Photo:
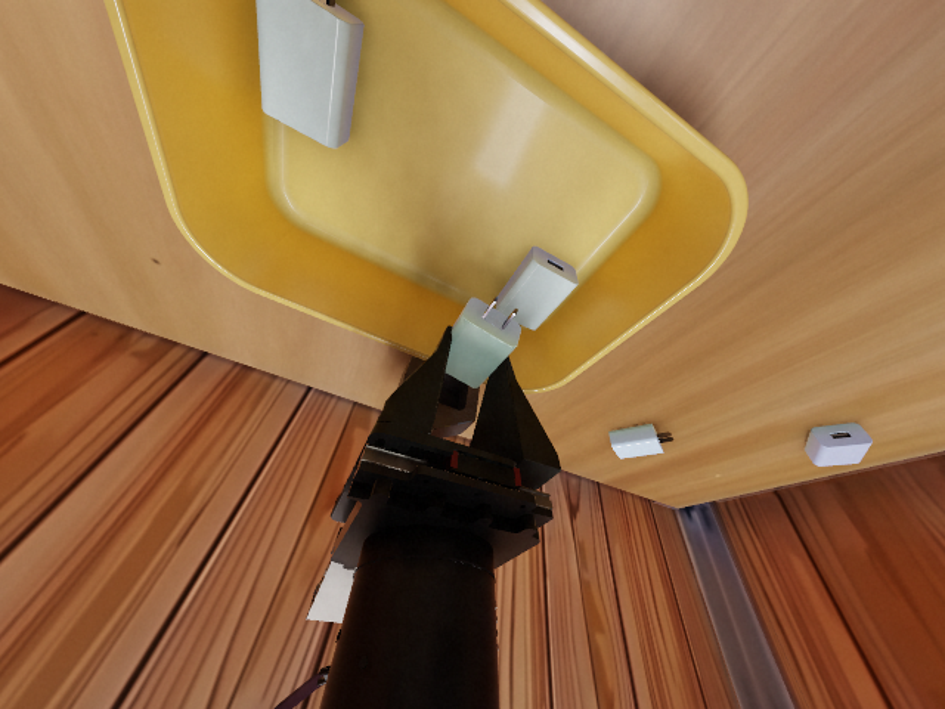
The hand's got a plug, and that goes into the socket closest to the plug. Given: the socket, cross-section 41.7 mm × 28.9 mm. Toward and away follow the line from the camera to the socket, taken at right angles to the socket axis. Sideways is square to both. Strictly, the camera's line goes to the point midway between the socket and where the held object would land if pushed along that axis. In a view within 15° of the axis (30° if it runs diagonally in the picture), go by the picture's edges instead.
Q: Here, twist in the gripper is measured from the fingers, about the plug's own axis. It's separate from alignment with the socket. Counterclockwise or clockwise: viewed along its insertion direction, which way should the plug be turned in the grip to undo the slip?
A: It should be turned counterclockwise in the grip.
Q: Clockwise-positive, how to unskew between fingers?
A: -11°
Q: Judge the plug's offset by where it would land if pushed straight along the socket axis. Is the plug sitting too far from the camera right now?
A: No
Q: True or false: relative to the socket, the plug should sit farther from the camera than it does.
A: True
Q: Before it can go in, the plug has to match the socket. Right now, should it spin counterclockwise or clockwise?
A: counterclockwise
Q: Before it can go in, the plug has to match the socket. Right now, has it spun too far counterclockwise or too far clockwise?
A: clockwise
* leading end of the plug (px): (459, 365)
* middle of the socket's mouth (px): (443, 387)
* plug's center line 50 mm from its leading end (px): (495, 318)
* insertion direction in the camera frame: [-0.44, 0.56, 0.70]
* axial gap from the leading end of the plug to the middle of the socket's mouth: 37.2 mm
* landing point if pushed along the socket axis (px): (440, 391)
